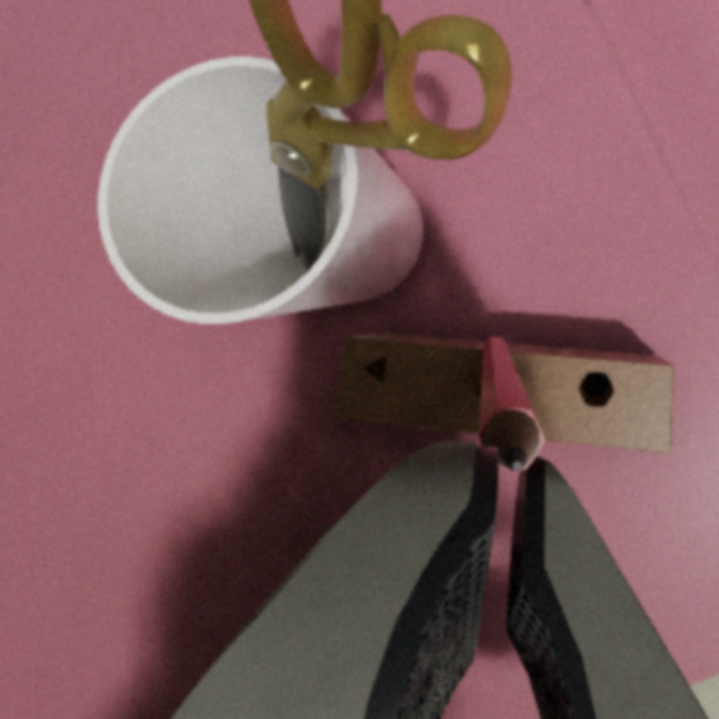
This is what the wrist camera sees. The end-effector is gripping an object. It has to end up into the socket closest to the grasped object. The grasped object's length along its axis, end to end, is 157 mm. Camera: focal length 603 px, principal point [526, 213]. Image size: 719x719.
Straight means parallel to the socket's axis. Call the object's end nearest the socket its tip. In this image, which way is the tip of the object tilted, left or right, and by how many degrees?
Left, 10 degrees
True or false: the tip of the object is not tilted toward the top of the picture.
False
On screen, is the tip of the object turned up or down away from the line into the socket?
up
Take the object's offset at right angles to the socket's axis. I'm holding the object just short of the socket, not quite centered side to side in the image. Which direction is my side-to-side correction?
Leftward.
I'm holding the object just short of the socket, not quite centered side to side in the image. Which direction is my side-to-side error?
Rightward.
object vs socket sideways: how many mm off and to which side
4 mm, right
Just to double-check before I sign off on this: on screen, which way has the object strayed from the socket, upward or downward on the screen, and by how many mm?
Upward, 12 mm
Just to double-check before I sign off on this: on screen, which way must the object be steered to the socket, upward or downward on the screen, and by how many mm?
Downward, 12 mm
